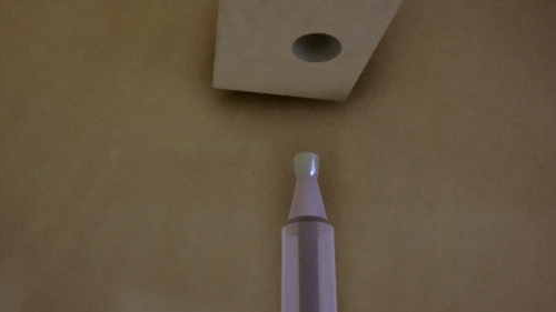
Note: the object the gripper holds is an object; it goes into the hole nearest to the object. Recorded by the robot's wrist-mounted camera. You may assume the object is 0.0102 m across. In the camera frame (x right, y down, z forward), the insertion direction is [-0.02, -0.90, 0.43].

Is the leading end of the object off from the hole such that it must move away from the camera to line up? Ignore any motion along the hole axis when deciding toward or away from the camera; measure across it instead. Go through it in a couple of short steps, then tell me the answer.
Leading end at [306, 157], hole at [316, 48]
Gap along the axis ≈ 30.3 mm
Pushed straight in, it lands at [305, 41]
Its miss has a component of 6.8 px towards the camera
Scale that way ≈ 2.46 px/mm
Offset = 6.8 / 2.46 = 2.8 mm
Answer: yes
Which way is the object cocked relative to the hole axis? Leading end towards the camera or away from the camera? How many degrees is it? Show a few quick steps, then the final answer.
If it were straight, the object would be seen about 66° from end-on
It's seen about 64° from end-on
Its back end leans 66 - 64 = 2° towards the camera, so its leading end points away from the camera
Answer: away, 2°
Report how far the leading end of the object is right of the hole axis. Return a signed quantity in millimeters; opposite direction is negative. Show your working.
Leading end at [306, 157], hole at [316, 48]
Gap along the axis ≈ 30.3 mm
Pushed straight in, it lands at [305, 41]
Its miss has a component of 11.3 px left
Scale that way ≈ 4.14 px/mm
Offset = 11.3 / 4.14 = 2.7 mm
Answer: -2.7
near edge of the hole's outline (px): [316, 32]
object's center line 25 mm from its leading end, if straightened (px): [307, 275]
